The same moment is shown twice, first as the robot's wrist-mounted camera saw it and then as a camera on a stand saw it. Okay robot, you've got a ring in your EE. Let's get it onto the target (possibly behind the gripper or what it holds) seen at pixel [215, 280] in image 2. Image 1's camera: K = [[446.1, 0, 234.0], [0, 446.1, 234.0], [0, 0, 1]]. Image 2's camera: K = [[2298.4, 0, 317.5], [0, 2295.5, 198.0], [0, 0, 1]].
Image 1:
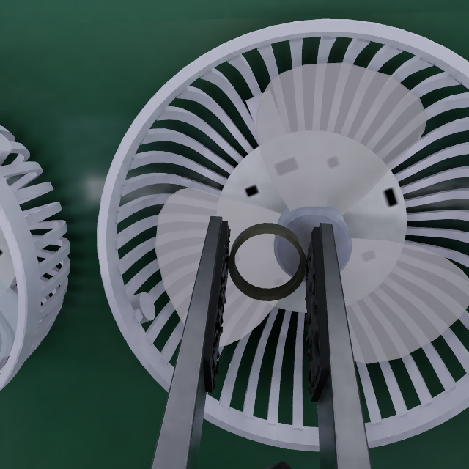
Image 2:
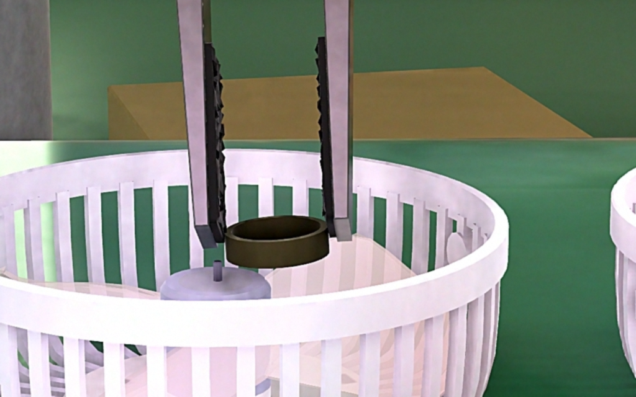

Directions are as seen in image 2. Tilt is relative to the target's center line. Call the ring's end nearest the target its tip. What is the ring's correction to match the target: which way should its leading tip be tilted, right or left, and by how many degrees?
Left, 4 degrees
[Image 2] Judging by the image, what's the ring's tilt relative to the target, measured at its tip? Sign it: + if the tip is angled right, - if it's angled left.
4°
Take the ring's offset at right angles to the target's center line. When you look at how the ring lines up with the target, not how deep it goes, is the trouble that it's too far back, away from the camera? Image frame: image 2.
Yes
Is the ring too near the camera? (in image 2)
No
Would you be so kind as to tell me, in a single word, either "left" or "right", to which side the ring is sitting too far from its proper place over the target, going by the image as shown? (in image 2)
right
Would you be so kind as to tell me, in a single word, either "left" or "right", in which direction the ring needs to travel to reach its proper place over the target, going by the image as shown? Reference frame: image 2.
left
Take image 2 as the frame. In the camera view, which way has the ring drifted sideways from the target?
To the right
